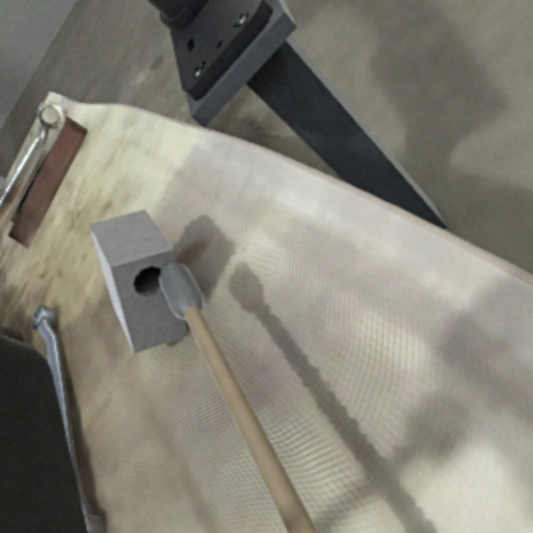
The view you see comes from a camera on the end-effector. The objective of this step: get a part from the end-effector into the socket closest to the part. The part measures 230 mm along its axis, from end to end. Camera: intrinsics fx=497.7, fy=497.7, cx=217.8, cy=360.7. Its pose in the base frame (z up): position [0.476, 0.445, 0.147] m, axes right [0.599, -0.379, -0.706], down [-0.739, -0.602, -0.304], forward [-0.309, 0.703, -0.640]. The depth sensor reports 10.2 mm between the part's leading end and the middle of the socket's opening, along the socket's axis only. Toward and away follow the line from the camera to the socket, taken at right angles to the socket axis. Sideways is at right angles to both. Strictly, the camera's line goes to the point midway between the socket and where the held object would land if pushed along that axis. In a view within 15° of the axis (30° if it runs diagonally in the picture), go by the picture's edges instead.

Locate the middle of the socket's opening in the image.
(150, 282)
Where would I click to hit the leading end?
(174, 276)
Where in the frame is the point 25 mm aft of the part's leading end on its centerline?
(190, 309)
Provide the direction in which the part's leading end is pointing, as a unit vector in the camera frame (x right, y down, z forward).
[-0.32, -0.63, 0.70]
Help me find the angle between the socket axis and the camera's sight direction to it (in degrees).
34
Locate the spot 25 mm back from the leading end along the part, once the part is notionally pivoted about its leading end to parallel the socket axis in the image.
(194, 307)
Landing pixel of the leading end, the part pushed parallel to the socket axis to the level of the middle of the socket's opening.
(167, 265)
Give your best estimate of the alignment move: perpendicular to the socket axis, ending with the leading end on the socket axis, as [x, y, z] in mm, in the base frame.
[-10.3, 0.0, 2.3]
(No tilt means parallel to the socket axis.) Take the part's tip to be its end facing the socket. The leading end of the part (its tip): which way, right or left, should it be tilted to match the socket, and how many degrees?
Left, 4°
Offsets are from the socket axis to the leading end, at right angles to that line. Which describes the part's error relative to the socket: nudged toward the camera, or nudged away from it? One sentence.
It's nudged toward the camera.
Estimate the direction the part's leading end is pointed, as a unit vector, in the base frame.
[0.06, 1.00, -0.03]
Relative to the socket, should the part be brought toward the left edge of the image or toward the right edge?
It should be brought toward the left edge.
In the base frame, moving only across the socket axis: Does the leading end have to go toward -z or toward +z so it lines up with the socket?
+z
